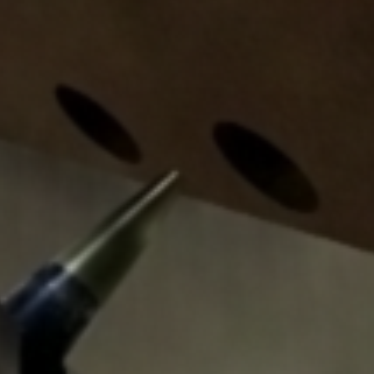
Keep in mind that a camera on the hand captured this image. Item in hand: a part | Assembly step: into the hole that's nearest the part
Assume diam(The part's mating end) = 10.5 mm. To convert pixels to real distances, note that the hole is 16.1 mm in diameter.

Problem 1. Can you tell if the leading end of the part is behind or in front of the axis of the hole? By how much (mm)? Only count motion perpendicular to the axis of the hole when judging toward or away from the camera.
Behind, 2.5 mm
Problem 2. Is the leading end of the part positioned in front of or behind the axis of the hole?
Behind
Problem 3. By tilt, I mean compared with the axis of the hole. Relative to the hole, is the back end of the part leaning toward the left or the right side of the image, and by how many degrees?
Toward the left side, 2.9 degrees
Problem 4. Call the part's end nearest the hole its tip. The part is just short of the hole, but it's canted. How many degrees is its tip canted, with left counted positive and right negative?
-2.9°
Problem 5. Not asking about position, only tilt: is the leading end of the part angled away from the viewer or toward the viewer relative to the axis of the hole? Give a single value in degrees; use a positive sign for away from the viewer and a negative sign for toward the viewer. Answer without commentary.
3.1
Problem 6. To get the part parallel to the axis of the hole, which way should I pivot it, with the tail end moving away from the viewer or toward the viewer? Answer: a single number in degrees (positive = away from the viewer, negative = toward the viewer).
3.1
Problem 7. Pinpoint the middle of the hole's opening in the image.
(265, 168)
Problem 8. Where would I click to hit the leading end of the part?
(179, 176)
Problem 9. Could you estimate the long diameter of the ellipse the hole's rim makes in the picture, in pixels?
134 px
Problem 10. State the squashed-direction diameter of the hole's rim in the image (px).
45 px
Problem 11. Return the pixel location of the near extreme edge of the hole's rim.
(281, 151)
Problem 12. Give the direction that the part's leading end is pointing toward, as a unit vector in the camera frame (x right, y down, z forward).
[0.67, -0.72, 0.20]
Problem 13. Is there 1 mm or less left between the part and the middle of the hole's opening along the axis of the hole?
No
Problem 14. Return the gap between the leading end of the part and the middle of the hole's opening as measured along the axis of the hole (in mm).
6.8 mm
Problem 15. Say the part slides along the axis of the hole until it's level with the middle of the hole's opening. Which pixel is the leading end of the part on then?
(214, 134)
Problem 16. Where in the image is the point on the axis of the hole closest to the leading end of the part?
(229, 210)
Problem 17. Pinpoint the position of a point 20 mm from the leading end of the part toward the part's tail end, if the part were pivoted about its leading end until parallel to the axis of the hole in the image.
(74, 300)
